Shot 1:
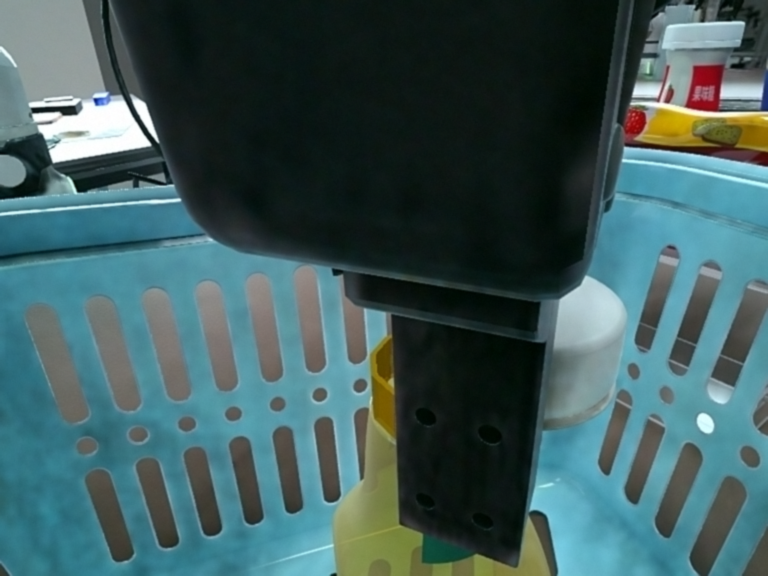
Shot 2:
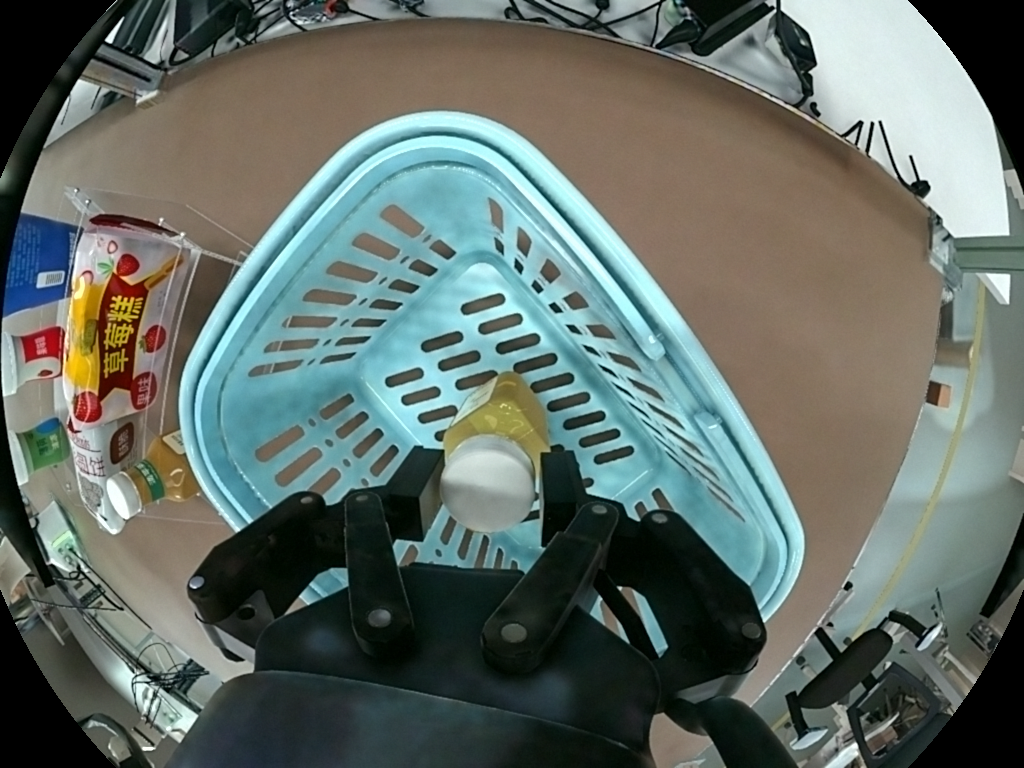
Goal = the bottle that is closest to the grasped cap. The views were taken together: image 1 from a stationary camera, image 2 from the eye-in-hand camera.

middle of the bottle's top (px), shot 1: (438, 359)
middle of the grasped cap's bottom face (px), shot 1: (514, 367)
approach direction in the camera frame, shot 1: [0.03, 0.90, 0.44]
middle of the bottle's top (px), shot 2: (483, 504)
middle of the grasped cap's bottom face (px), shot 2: (490, 475)
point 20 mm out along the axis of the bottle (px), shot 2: (478, 528)
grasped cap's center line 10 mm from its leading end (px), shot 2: (488, 486)
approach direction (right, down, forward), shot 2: [0.05, -0.20, 0.98]
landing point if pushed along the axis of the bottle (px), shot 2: (491, 470)
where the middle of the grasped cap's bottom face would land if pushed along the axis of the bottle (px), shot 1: (512, 387)
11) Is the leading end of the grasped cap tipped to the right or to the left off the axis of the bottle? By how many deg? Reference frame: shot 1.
0 deg
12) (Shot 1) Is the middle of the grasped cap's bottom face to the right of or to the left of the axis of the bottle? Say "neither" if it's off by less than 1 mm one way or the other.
right
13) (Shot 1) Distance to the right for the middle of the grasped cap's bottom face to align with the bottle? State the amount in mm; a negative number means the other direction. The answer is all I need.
-17
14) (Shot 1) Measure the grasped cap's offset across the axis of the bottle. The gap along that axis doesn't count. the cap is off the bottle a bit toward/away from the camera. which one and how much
toward, 8 mm
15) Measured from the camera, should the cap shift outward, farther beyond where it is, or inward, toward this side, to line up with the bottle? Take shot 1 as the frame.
Outward
